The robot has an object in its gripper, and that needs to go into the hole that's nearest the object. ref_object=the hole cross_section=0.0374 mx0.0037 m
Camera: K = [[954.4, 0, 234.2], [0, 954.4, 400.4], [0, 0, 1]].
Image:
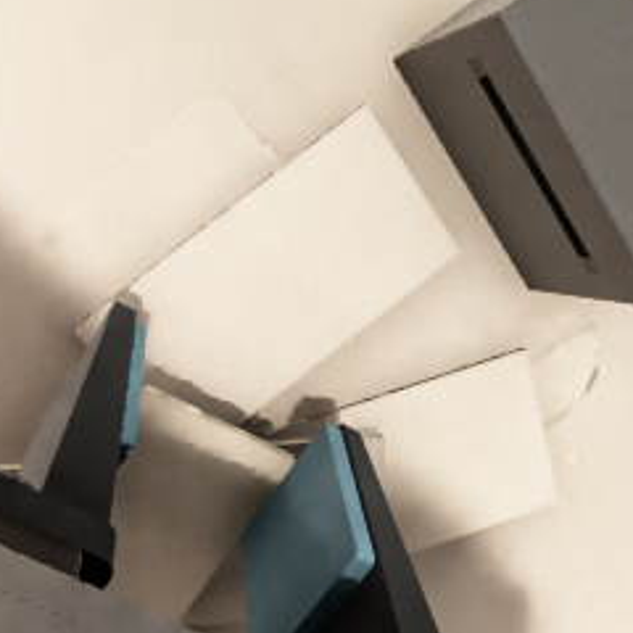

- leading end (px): [213, 418]
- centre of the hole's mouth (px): [535, 169]
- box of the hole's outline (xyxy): [477, 75, 590, 257]
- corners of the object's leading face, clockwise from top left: [123, 372], [293, 454], [296, 461], [124, 379]
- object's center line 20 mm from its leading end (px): [154, 504]
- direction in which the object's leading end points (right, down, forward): [0.54, -0.78, -0.31]
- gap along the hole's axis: 71.3 mm
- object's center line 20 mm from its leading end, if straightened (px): [121, 487]
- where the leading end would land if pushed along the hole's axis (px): [531, 180]
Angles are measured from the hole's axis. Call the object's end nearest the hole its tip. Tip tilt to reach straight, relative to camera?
22° away from the camera.
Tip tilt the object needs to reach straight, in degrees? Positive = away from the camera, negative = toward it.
+22°
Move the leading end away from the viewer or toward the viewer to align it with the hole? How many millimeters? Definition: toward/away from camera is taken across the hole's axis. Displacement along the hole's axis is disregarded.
3.9 mm toward
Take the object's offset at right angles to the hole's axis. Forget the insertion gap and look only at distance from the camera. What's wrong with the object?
Too far from the camera.
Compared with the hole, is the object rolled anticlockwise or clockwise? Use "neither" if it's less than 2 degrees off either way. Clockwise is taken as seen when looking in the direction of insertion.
clockwise
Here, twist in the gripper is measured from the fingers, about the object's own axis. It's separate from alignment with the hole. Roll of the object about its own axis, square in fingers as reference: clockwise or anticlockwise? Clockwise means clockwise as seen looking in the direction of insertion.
clockwise
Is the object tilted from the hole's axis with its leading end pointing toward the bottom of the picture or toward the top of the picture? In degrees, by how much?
18 degrees up
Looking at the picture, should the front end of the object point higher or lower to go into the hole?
lower
